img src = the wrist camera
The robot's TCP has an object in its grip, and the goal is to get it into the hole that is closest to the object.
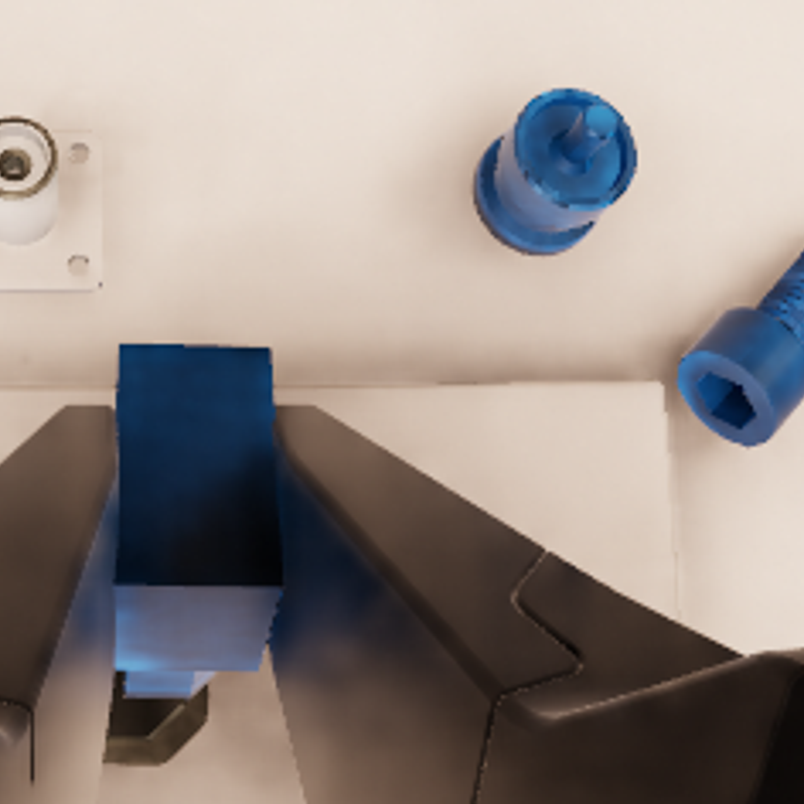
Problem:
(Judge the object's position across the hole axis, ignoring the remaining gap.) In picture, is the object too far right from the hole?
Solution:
Yes
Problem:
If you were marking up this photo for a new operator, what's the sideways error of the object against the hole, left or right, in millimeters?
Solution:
Right, 4 mm
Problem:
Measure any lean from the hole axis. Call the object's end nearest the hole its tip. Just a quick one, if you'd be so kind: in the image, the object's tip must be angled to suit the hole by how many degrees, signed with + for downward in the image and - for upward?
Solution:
-23°
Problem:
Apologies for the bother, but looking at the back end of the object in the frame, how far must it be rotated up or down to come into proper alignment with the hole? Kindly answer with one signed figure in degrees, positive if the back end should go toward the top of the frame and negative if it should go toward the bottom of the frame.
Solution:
-23°
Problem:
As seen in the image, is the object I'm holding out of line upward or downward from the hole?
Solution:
upward
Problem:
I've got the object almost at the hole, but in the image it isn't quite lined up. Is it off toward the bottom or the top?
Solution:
top
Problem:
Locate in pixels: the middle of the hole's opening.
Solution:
(133, 643)
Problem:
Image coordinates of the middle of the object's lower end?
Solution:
(176, 607)
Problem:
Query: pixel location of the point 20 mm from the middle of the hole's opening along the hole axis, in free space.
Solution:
(143, 636)
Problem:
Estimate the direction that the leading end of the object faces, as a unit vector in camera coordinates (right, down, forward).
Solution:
[-0.02, 0.63, 0.78]
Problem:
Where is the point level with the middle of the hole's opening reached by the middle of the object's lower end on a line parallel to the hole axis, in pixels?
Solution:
(171, 611)
